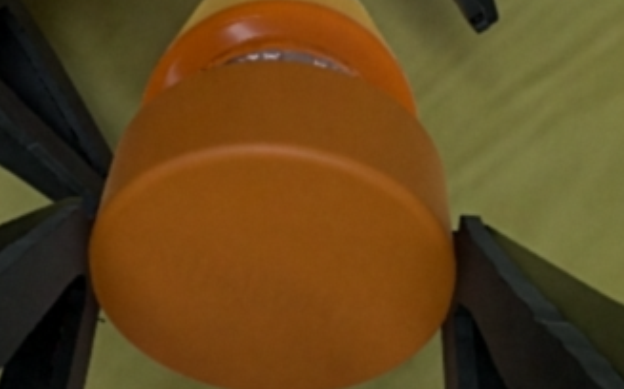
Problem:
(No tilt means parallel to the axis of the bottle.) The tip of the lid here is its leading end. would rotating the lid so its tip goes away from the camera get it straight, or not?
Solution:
yes

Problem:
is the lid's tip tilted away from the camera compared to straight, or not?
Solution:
no

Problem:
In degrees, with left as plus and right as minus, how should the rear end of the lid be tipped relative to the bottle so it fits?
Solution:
-2°

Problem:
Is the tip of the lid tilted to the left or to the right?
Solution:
The tip is tilted to the right.

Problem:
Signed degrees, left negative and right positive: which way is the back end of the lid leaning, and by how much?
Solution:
-2°
